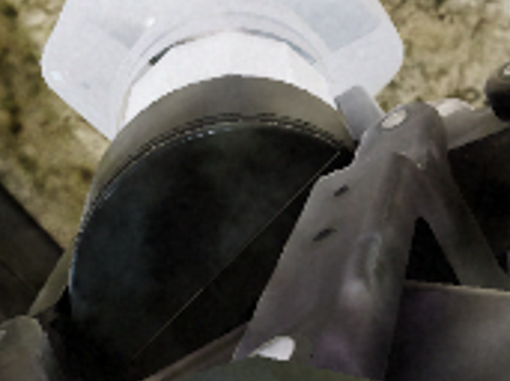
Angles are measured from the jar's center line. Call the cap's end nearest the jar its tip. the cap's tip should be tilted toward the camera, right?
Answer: yes
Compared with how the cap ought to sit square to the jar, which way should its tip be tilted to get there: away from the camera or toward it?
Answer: Toward it
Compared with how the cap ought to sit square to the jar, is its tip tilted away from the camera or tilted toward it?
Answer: Away from the camera
